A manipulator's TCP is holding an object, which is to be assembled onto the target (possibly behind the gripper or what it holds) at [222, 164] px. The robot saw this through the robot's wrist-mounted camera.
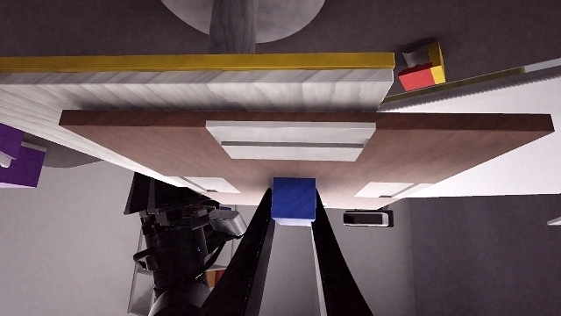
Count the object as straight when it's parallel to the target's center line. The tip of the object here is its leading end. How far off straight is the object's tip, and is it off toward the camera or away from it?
2°, away from the camera
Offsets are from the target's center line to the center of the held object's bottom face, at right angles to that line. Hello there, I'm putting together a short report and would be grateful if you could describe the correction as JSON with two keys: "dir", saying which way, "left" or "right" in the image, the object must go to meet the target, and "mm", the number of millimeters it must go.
{"dir": "left", "mm": 33.0}
